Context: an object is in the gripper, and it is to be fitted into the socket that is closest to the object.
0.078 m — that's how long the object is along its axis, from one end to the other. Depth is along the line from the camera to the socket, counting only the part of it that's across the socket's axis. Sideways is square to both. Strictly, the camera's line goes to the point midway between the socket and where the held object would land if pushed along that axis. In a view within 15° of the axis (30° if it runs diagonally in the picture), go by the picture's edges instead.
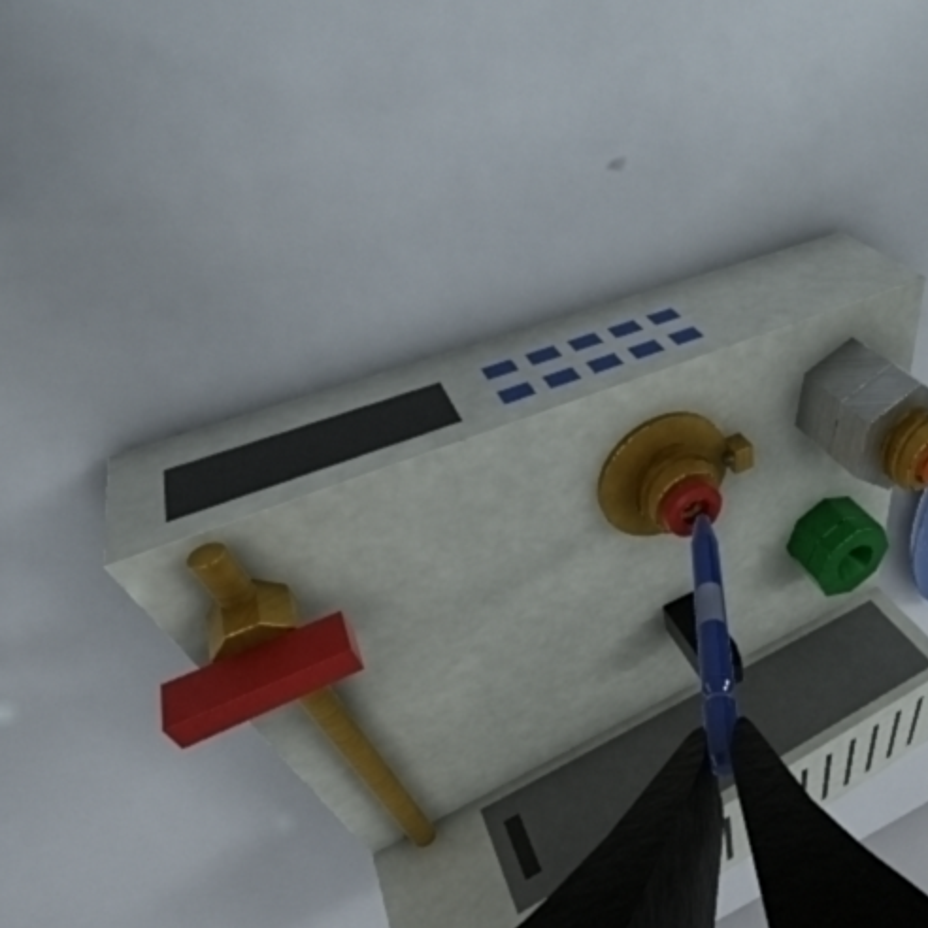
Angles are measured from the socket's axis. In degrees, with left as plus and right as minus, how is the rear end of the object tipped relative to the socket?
+23°

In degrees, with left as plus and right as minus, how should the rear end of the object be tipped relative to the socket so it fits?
-23°

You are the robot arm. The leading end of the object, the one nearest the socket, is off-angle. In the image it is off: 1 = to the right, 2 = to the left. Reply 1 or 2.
1
